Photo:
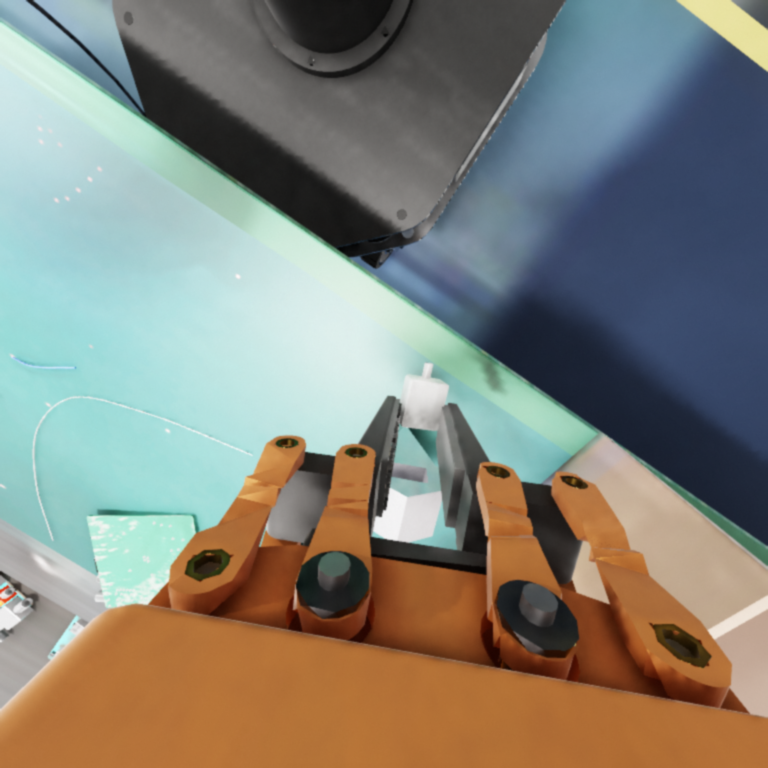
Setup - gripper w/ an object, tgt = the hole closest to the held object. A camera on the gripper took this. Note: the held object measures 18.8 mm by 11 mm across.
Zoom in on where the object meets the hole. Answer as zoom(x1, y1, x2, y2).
zoom(340, 330, 550, 540)
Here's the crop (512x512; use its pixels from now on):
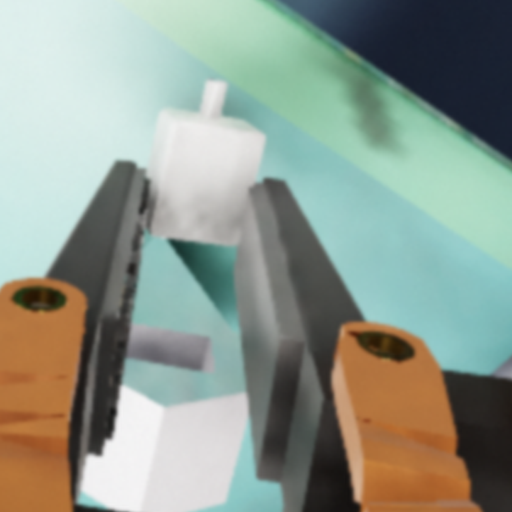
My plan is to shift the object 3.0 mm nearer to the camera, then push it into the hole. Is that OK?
Not yet. That move goes the wrong way. Tilt the object's back end 5° nearer to the camera, pivoting on its leading end. Twist it 13° clockwise, as seen from its back end. Move the object 3.0 mm further from the camera. Then slide it straight in.
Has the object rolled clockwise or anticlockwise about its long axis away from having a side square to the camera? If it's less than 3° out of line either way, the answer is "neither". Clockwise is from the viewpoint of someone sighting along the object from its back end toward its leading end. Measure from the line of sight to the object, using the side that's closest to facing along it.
Anticlockwise
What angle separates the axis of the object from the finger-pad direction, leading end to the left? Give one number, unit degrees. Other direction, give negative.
6
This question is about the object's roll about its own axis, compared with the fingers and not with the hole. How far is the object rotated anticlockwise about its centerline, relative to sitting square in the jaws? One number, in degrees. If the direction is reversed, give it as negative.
16
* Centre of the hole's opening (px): (162, 345)
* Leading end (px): (186, 232)
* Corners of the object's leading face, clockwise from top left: (135, 216), (222, 228), (240, 249), (147, 237)
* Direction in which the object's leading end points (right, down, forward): [-0.20, 0.96, 0.22]
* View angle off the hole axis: 59°
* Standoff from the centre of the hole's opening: 27.6 mm
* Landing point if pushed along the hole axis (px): (159, 353)
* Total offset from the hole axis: 3.0 mm
